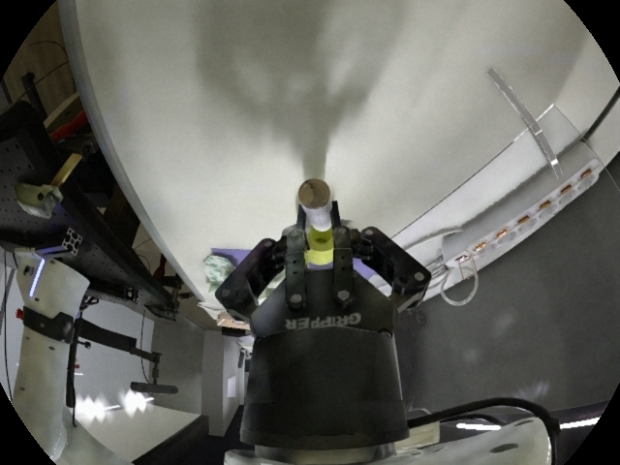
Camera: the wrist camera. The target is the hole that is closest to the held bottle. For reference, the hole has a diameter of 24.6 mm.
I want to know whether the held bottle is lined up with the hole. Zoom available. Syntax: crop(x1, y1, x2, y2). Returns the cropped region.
crop(260, 130, 380, 250)
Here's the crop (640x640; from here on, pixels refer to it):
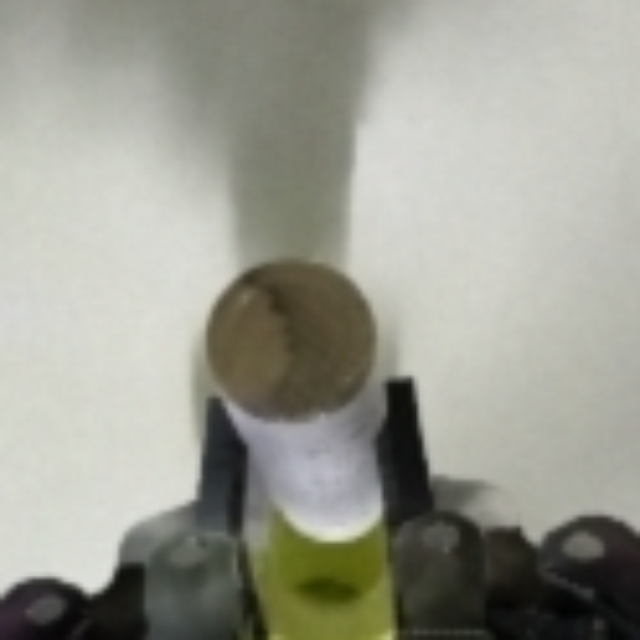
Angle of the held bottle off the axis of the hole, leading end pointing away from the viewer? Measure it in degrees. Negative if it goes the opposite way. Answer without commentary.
18.0
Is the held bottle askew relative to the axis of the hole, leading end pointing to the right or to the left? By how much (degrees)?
5.4 degrees right
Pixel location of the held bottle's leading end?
[334, 490]
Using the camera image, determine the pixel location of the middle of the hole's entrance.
[328, 553]
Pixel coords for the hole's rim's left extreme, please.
[269, 549]
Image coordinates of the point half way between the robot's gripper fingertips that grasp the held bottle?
[317, 434]
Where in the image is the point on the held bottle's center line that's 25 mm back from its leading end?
[322, 449]
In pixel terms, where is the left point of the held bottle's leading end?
[279, 488]
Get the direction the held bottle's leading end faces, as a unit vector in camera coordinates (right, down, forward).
[0.13, 0.24, 0.96]
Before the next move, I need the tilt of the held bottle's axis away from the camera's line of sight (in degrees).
17.1
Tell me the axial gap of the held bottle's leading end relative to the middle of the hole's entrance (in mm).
22.6
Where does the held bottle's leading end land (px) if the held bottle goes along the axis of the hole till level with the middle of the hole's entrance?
[330, 552]
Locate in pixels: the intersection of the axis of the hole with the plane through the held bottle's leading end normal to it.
[332, 491]
